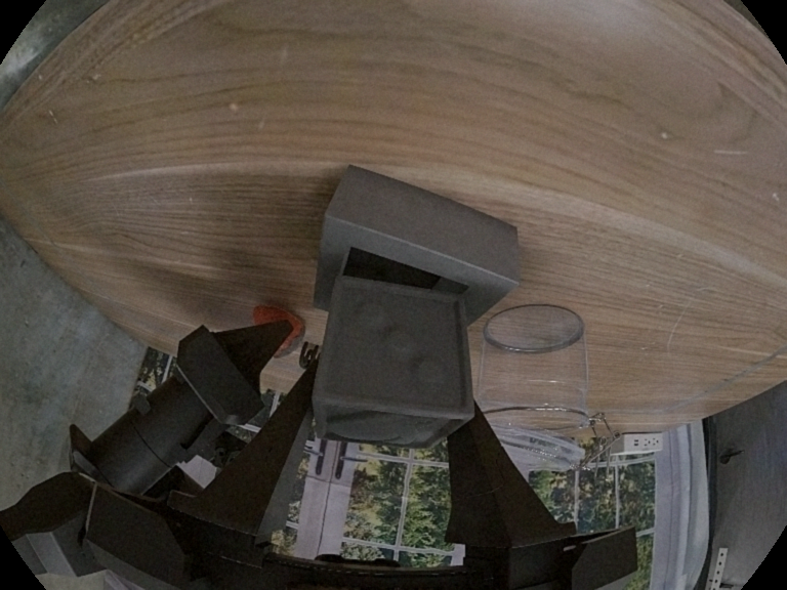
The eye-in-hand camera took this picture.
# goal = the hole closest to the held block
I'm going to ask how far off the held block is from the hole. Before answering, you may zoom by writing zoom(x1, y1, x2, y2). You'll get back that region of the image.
zoom(270, 200, 540, 470)
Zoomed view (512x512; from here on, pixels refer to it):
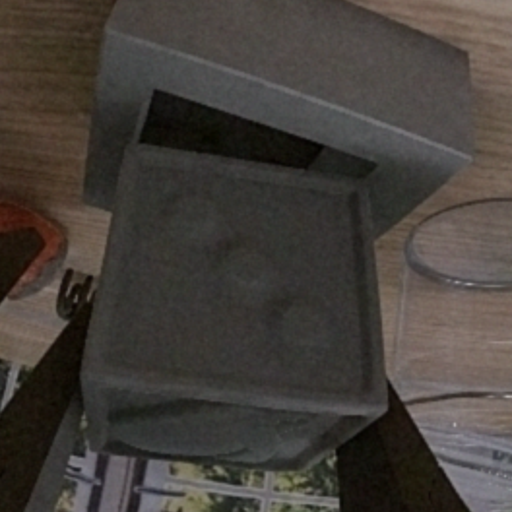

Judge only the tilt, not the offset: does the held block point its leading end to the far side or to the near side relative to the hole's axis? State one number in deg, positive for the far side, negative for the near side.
10

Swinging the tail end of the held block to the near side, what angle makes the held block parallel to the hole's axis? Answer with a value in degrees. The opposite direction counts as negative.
-10

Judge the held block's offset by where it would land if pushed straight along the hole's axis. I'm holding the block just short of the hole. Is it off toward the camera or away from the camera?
It's off away from the camera.

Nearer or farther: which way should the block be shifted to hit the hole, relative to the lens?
Nearer

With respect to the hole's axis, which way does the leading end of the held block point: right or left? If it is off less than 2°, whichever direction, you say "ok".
Left

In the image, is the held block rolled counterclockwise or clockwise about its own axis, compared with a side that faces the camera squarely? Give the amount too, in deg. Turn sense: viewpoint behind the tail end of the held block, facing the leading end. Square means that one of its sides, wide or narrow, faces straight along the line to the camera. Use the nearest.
8° clockwise

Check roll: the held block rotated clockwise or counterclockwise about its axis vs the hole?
Counterclockwise

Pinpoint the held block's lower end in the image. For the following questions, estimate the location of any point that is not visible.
[228, 229]

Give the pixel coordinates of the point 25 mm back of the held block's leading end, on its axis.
[223, 317]

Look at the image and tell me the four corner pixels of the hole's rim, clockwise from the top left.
[146, 85], [379, 164], [294, 251], [118, 198]

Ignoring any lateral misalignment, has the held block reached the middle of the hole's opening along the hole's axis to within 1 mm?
No

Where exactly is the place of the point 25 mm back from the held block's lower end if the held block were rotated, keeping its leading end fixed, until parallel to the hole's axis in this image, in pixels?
[207, 321]

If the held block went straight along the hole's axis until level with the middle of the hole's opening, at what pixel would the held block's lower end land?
[237, 188]
